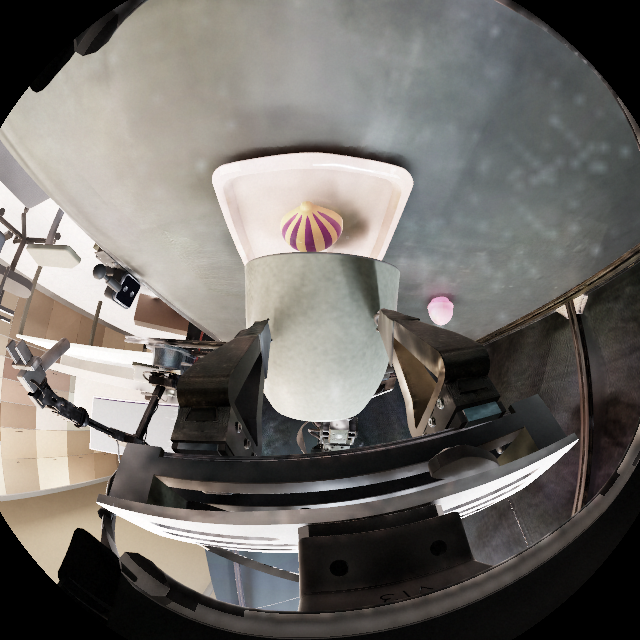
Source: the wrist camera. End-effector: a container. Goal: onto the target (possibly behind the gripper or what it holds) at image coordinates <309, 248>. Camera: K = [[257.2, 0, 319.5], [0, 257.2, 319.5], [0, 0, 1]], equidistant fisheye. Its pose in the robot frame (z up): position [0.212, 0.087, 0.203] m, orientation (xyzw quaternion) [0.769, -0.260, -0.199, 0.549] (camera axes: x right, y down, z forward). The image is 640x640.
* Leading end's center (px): [322, 270]
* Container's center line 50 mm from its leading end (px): [320, 332]
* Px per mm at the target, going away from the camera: 0.7
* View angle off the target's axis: 56 deg
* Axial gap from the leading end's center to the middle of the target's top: 22 mm
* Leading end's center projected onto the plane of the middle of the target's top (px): [322, 248]
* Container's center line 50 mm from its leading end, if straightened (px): [321, 329]
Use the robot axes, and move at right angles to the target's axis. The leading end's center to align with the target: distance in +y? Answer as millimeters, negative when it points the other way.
7
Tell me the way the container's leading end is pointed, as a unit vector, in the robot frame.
[0.21, 0.25, -0.95]
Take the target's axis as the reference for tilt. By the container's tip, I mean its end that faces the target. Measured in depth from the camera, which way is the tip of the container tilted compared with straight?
Toward the camera
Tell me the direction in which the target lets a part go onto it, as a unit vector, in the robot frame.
[0.00, 0.00, -1.00]
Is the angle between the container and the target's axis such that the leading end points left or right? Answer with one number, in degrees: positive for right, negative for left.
0
